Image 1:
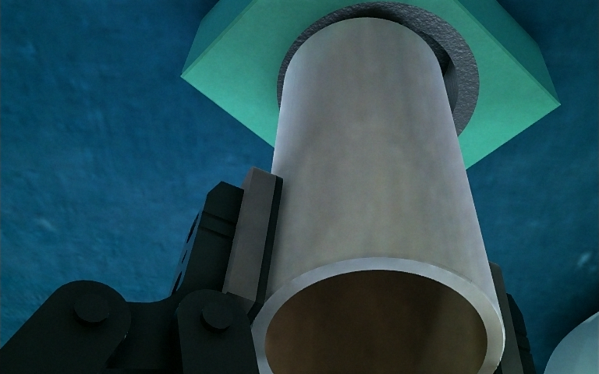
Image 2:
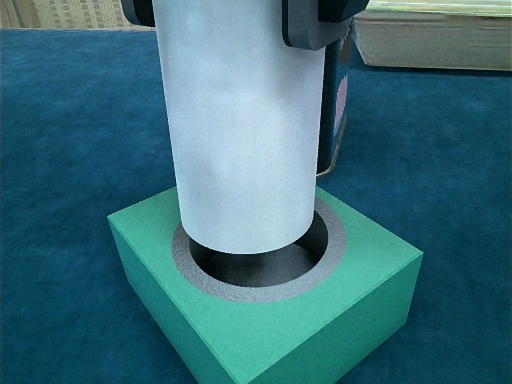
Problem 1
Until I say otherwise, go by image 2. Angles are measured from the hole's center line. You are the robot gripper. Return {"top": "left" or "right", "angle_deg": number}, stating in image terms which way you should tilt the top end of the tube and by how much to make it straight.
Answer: {"top": "left", "angle_deg": 2}

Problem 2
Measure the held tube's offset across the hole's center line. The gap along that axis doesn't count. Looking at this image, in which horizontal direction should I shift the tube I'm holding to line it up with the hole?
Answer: To the right.

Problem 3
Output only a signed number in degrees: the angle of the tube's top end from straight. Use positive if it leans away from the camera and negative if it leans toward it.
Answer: 3

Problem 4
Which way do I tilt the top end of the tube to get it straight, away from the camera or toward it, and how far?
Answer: Toward the camera, 3 degrees

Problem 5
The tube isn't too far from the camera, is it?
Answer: Yes, it is.
